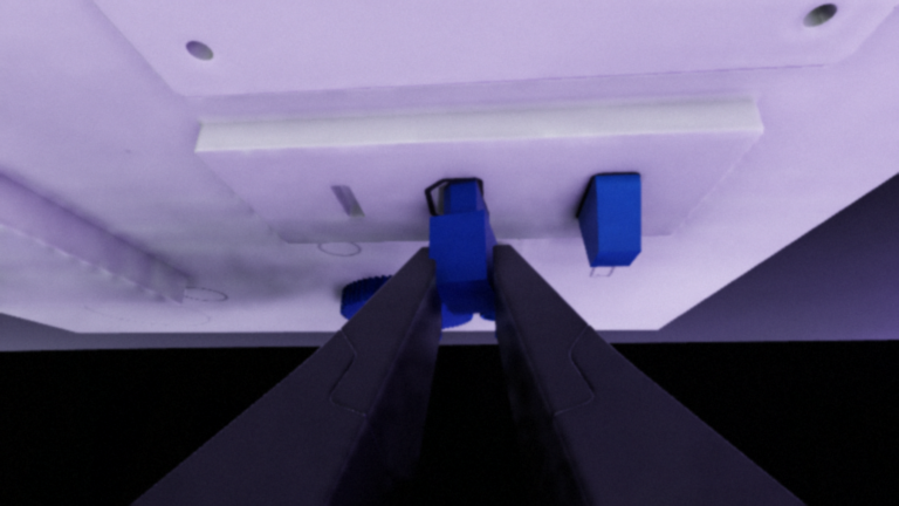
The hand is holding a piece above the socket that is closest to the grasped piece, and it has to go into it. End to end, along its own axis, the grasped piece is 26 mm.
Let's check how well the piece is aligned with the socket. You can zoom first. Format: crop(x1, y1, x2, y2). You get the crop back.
crop(340, 80, 570, 310)
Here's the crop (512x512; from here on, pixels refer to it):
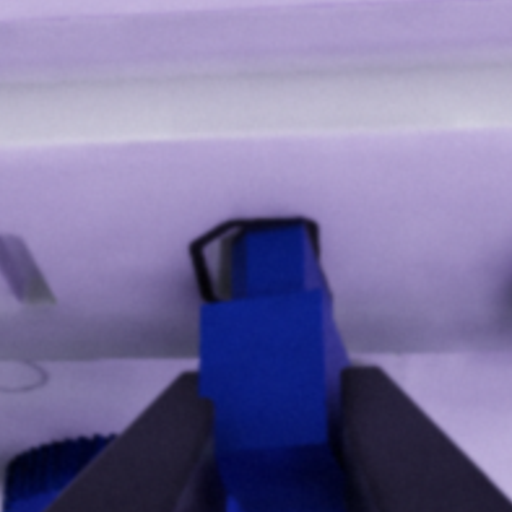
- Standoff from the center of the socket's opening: 0.7 mm
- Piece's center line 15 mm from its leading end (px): (285, 386)
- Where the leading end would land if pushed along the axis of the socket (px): (282, 257)

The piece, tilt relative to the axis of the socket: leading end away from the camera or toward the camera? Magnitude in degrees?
Away, 3 degrees

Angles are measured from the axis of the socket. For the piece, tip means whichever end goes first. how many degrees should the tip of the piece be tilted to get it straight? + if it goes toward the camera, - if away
+3°
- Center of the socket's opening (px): (257, 271)

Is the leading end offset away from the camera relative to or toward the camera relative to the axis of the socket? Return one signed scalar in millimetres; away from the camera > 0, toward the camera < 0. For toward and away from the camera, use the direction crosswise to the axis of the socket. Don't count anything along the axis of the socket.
-3.2

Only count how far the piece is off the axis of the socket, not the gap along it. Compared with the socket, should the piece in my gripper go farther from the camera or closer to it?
It should go farther from the camera.
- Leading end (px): (282, 263)
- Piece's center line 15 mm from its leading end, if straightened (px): (283, 389)
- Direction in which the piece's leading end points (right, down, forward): [0.00, -0.90, 0.43]
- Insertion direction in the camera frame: [0.01, -0.92, 0.38]
